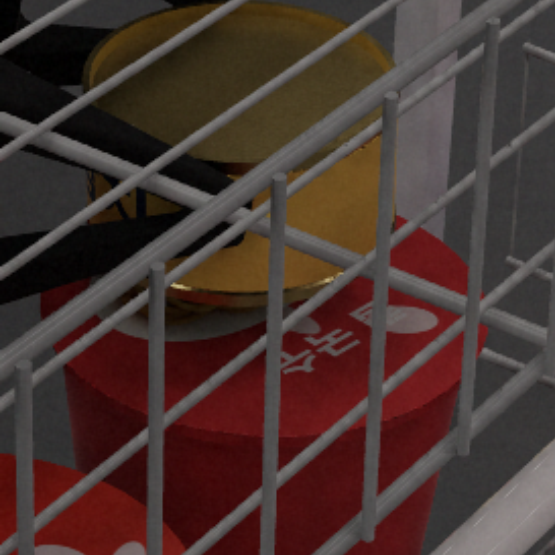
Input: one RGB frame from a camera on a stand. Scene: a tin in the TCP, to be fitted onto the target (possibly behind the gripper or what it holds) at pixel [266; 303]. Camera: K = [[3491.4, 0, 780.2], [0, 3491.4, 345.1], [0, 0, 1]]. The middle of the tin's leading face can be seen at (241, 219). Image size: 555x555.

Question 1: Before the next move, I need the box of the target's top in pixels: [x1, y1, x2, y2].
[39, 184, 487, 435]

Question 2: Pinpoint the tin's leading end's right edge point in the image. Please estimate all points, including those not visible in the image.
(395, 222)

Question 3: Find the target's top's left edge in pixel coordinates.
(38, 294)

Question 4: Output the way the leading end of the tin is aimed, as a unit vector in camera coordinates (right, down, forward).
[-0.09, 0.81, 0.57]

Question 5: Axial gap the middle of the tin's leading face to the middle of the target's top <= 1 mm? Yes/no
no

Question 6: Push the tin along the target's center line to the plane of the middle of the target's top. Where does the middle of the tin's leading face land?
(239, 300)

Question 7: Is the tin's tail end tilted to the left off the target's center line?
yes

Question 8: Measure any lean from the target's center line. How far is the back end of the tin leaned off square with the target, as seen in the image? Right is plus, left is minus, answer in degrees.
-2°
